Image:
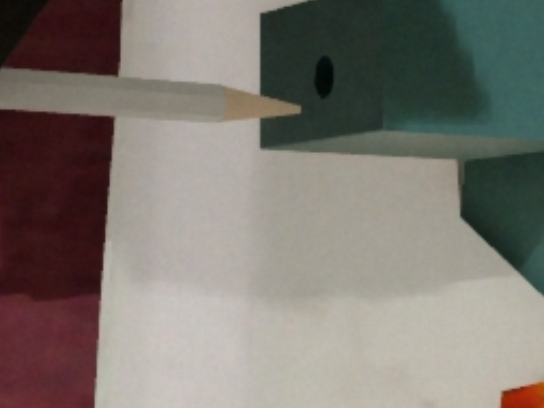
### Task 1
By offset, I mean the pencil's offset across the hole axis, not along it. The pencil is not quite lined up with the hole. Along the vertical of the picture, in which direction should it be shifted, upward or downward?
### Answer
Upward
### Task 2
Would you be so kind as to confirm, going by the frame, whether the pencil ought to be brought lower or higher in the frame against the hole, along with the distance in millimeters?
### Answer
Higher, 5.5 mm
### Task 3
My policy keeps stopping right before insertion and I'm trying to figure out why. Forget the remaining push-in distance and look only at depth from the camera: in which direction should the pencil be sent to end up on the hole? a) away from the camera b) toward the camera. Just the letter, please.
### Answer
b
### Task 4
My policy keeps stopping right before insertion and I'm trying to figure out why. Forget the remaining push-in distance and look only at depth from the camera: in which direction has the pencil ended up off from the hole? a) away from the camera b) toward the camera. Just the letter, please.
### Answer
a
